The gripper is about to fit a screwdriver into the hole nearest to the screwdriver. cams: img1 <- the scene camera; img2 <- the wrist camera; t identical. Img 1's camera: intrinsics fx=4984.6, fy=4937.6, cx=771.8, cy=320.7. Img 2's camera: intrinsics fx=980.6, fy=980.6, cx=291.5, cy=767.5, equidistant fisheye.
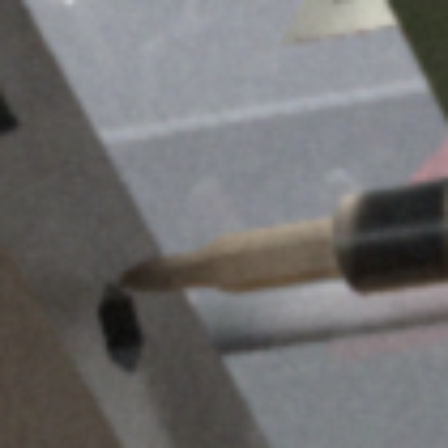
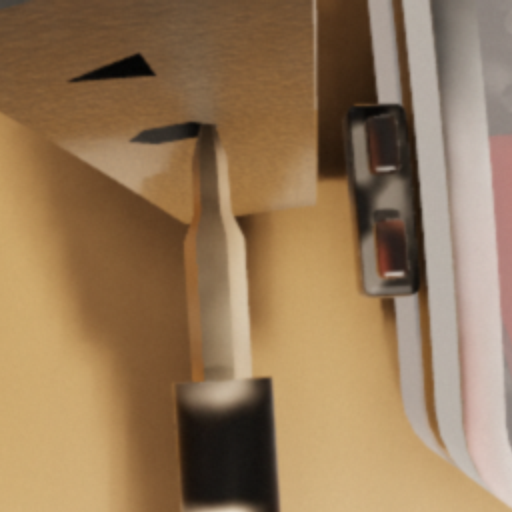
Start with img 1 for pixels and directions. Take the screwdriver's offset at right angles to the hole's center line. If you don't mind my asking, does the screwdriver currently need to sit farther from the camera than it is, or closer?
closer
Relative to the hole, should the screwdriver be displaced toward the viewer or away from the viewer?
Toward the viewer
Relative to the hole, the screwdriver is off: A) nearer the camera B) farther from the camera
B
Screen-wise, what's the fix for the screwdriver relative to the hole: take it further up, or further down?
Take it further down on the screen.
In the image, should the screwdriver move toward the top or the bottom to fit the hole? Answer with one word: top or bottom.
bottom
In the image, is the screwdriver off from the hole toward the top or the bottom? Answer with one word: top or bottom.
top
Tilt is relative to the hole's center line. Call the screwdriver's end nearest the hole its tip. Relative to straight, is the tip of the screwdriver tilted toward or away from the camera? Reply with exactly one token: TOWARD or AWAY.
AWAY
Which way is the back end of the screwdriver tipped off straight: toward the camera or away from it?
The back end is tipped toward the camera.
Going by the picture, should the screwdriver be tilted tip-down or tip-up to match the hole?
tip-down
